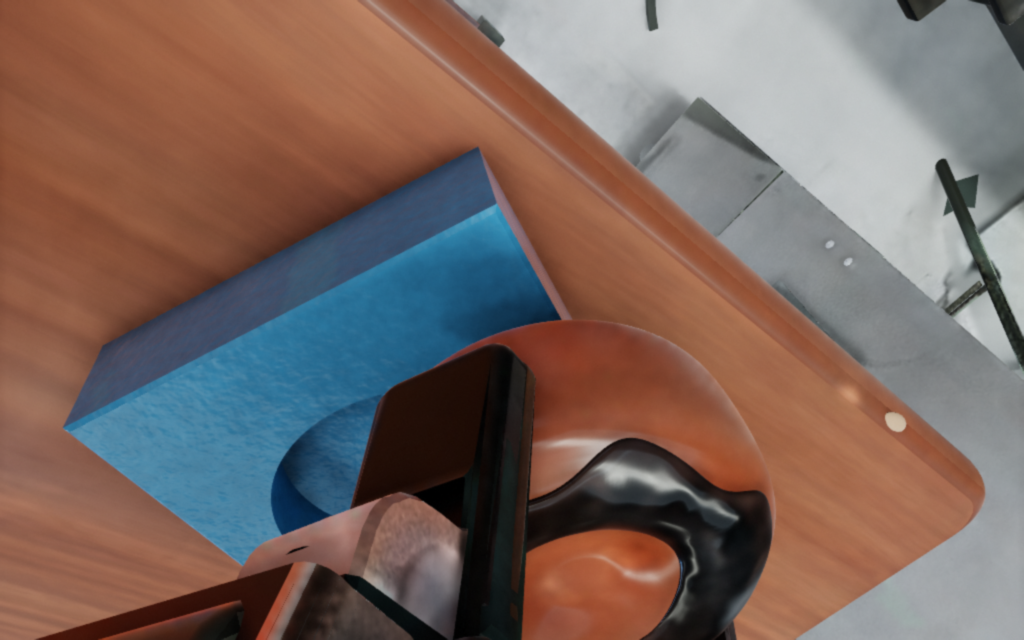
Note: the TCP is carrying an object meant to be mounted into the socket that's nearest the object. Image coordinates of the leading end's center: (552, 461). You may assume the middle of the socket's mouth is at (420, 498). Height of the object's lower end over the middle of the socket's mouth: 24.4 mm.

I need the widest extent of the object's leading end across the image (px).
353
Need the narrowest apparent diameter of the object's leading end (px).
252
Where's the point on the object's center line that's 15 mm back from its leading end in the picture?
(570, 533)
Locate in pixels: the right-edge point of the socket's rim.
(560, 472)
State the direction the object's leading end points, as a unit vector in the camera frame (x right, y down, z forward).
[-0.14, -0.55, 0.82]
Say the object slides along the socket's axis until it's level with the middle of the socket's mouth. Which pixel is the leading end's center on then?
(525, 368)
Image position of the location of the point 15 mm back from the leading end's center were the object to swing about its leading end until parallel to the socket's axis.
(573, 535)
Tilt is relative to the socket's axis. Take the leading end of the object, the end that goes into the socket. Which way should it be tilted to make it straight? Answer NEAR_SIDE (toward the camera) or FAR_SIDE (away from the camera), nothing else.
NEAR_SIDE
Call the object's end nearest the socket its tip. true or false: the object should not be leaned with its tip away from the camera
true
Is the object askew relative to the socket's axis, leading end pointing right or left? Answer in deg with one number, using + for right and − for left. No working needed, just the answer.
+1
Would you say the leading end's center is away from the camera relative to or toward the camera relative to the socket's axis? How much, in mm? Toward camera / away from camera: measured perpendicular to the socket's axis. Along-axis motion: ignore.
30.8 mm toward
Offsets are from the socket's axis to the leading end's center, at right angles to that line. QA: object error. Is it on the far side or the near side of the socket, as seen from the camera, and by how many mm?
Near side, 30.8 mm
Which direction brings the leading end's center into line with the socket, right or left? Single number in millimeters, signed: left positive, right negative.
+25.2
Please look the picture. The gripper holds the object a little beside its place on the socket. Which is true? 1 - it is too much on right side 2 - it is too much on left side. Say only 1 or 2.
1
